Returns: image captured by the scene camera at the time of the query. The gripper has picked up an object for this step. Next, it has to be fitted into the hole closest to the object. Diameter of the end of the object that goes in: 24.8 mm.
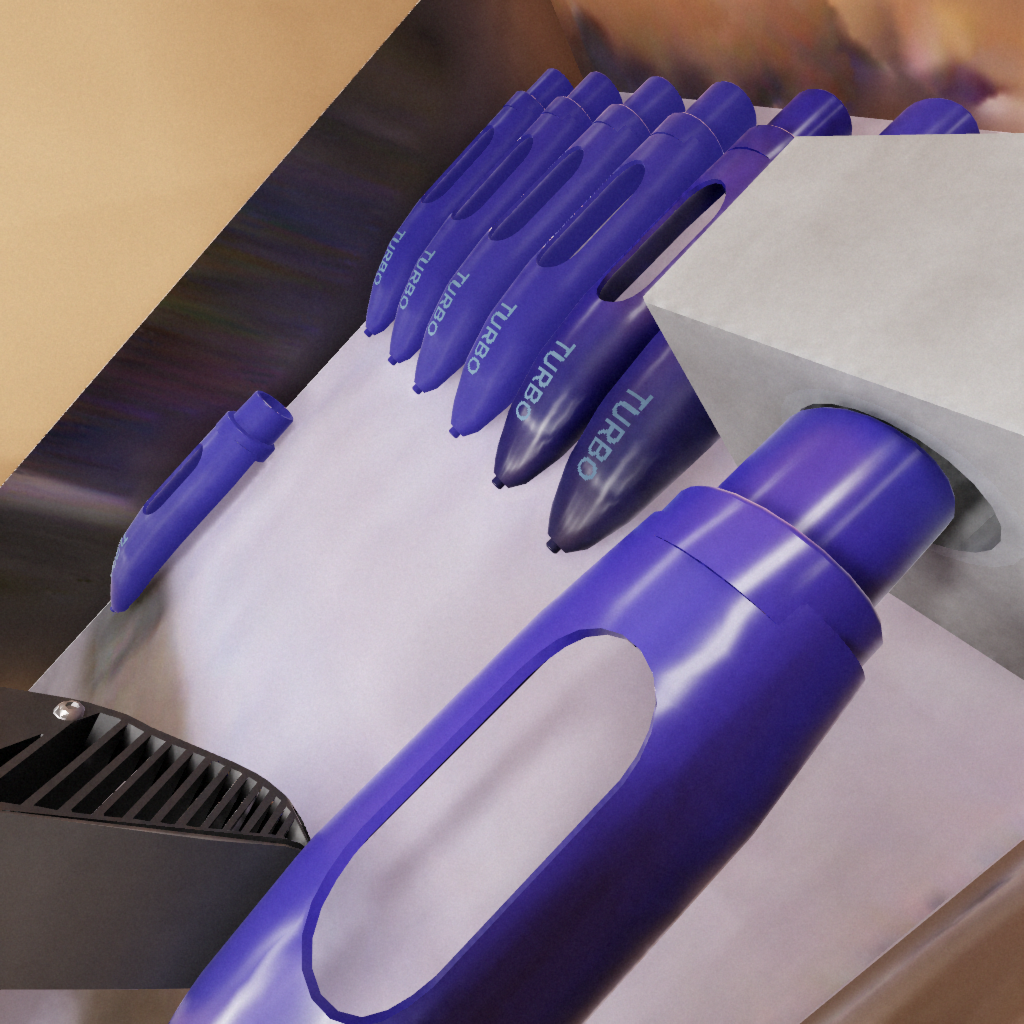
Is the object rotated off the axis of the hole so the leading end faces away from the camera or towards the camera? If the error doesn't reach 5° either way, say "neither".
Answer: away

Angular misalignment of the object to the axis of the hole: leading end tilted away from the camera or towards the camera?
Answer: away

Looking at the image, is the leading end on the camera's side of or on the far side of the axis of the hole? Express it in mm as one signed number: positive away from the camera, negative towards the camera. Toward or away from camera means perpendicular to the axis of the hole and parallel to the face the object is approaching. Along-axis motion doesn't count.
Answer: -4.8
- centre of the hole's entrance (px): (885, 477)
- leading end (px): (865, 466)
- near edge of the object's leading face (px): (901, 427)
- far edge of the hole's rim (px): (858, 501)
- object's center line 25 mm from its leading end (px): (745, 594)
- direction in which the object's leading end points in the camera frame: [0.70, -0.71, 0.05]
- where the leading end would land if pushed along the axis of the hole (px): (876, 455)
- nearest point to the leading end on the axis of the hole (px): (874, 488)
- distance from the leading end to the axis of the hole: 5.6 mm
